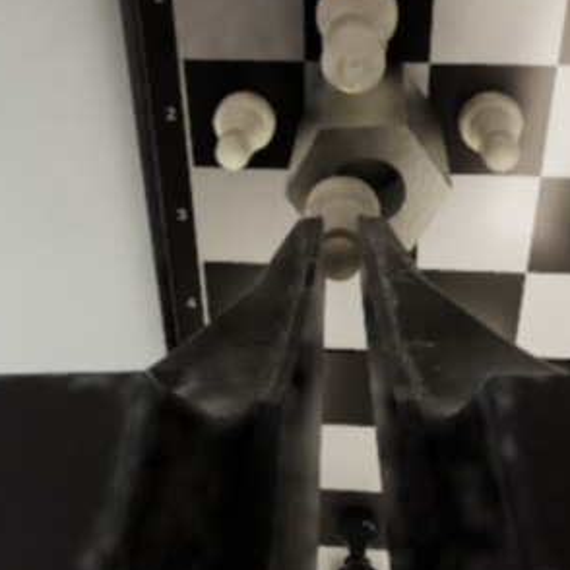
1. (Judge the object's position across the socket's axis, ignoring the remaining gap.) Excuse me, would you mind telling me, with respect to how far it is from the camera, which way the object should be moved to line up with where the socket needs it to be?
Nearer the camera
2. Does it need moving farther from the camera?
No.
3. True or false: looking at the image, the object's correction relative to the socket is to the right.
True
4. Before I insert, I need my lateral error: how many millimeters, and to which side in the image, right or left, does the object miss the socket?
5.1 mm, left
